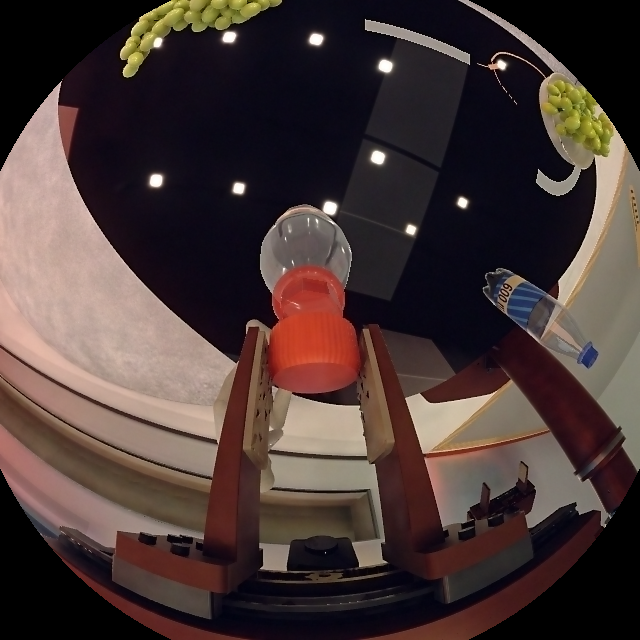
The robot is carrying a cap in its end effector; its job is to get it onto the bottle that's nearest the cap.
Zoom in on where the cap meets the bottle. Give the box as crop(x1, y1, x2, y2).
crop(220, 250, 370, 400)
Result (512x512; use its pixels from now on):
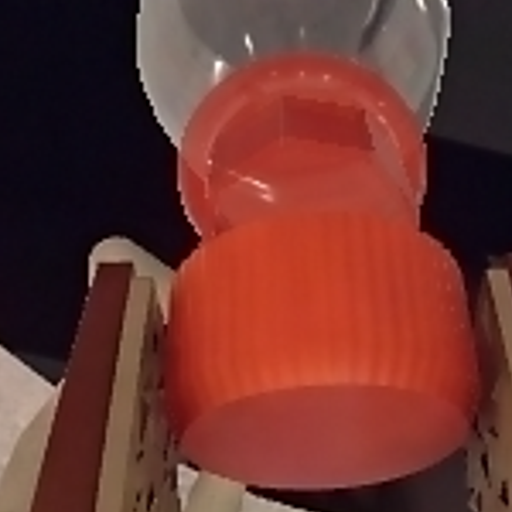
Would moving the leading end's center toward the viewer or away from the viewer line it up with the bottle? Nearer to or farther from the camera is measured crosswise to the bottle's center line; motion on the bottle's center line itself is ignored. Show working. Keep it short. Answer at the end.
Leading end at (316, 300), bottle at (307, 239)
Gap along the axis ≈ 7.7 mm
Pushed straight on, it lands at (313, 261)
Its miss has a component of 21.8 px away from the viewer
Scale that way ≈ 7.77 px/mm
Offset = 21.8 / 7.77 = 2.8 mm
Final answer: toward
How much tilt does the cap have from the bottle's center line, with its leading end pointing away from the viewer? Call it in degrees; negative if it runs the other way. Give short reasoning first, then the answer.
If it were straight, the cap would be seen about 34° from end-on
It's seen about 59° from end-on
Its back end leans 59 - 34 = 25° away from the viewer, so its leading end points toward the viewer
Final answer: -25
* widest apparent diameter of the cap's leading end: 294 px
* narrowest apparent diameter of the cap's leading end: 153 px
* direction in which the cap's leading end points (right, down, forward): [-0.07, -0.81, 0.58]
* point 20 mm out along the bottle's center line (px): (316, 352)
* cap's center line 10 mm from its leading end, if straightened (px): (321, 360)
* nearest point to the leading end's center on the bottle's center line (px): (310, 277)
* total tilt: 25°
